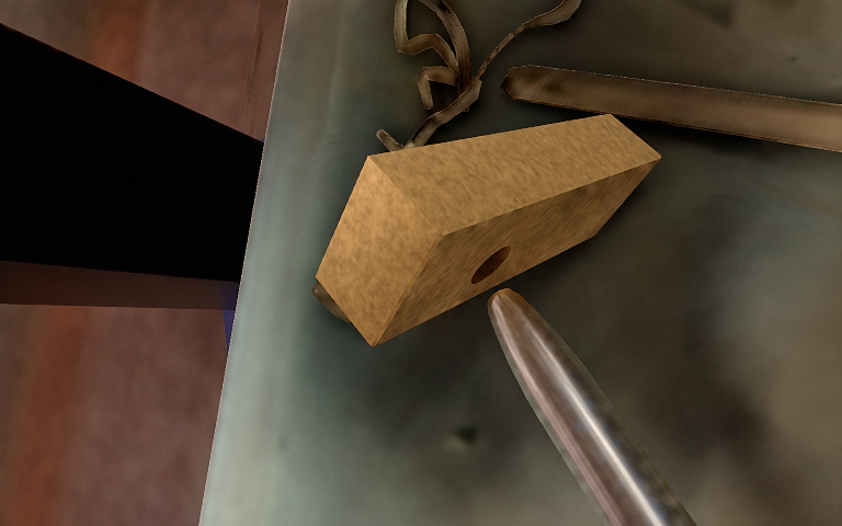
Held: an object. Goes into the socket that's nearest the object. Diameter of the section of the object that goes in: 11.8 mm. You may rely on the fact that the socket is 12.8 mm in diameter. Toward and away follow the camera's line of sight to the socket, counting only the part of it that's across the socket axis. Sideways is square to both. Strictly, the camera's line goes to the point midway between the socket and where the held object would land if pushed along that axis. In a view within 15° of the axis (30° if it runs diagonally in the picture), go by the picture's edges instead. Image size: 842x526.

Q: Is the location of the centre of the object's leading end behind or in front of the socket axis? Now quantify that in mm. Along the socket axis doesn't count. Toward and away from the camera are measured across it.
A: Behind, 1 mm

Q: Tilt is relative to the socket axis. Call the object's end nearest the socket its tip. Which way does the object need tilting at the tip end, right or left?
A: Left

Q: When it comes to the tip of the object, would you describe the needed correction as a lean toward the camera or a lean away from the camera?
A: Toward
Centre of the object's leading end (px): [497, 295]
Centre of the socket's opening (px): [491, 265]
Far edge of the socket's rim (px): [495, 270]
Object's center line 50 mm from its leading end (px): [627, 494]
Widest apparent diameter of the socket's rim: 53 px
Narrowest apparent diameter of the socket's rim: 14 px
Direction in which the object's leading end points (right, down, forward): [-0.44, -0.75, 0.50]
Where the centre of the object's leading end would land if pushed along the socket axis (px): [480, 276]
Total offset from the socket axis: 4 mm
